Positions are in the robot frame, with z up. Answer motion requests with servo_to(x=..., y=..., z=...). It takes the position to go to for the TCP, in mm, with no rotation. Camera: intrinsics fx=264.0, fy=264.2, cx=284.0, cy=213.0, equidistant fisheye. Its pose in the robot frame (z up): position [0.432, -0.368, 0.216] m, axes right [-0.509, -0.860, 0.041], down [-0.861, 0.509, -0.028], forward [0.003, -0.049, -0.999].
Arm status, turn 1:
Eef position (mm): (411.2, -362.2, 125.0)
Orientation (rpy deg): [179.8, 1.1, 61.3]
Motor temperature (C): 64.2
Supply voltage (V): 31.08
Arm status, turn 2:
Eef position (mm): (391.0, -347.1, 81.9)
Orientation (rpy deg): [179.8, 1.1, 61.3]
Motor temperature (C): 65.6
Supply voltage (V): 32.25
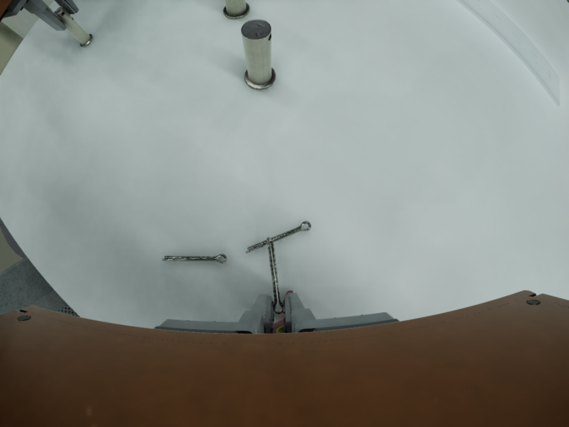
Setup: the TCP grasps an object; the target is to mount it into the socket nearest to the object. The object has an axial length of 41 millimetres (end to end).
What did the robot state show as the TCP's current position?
(391.0, -347.1, 81.9)
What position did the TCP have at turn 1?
(411.2, -362.2, 125.0)
